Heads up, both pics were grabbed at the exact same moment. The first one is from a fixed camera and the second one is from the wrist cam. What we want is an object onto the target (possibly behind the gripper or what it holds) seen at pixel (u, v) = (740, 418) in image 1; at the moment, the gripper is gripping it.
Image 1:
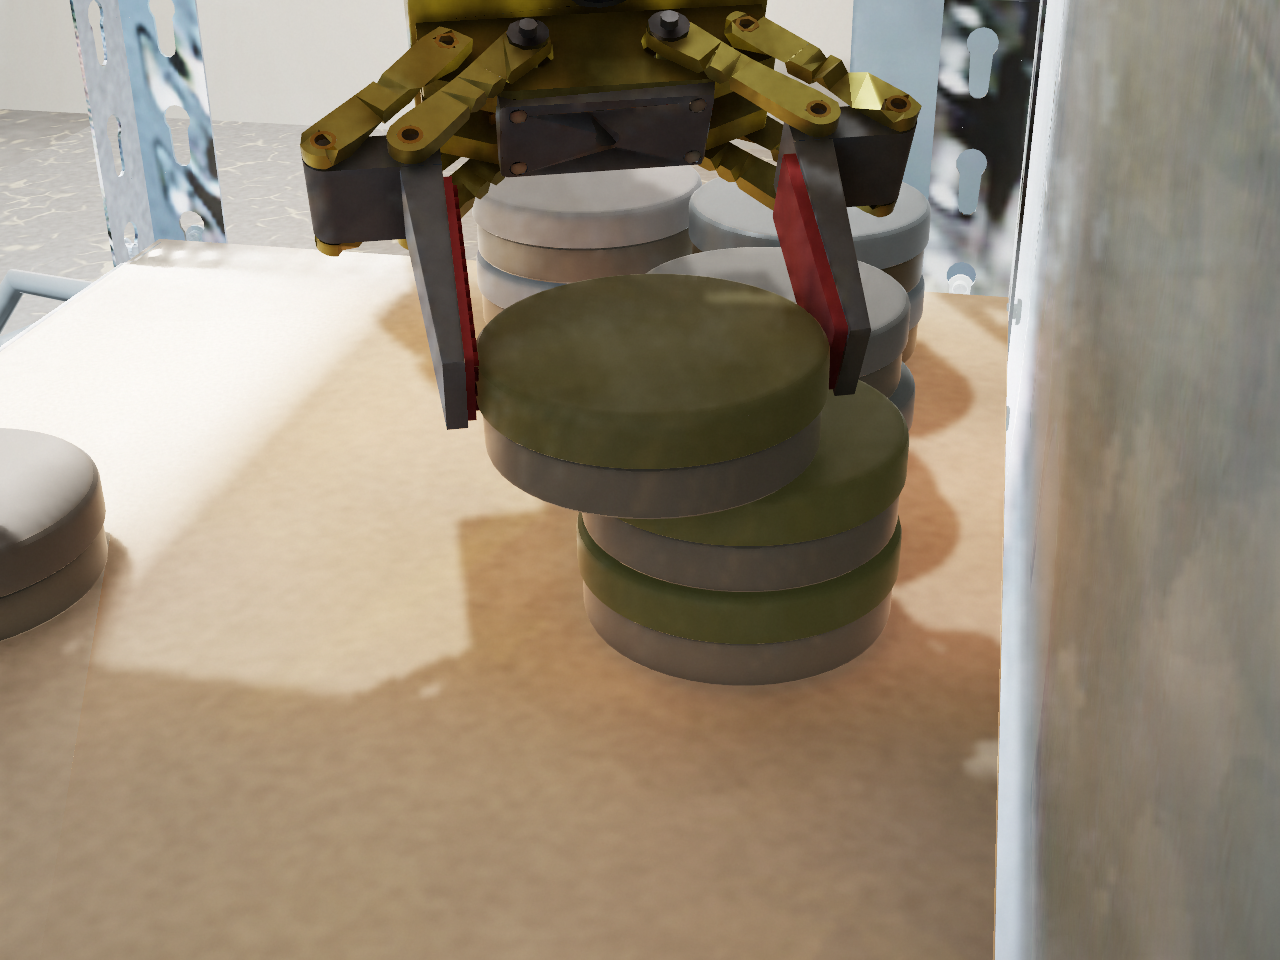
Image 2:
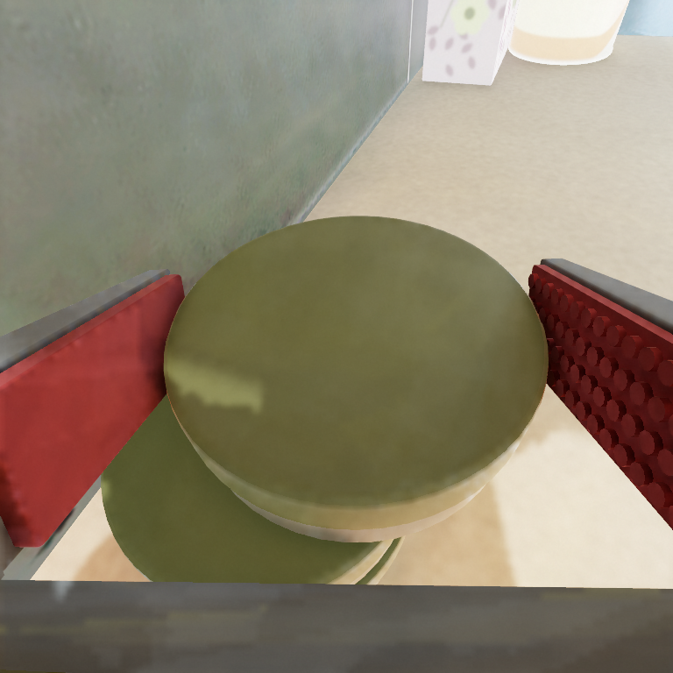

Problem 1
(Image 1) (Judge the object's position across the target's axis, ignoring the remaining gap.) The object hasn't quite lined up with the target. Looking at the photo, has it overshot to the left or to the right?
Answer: It has overshot to the left.
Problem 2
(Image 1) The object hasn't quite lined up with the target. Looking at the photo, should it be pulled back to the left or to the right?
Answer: It should be pulled back to the right.
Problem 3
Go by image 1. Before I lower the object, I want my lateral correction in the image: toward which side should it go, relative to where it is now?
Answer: The right.
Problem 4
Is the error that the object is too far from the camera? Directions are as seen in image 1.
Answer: No
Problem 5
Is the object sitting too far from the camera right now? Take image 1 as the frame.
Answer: No
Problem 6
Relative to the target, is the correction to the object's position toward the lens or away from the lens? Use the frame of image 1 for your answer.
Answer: Away from the lens
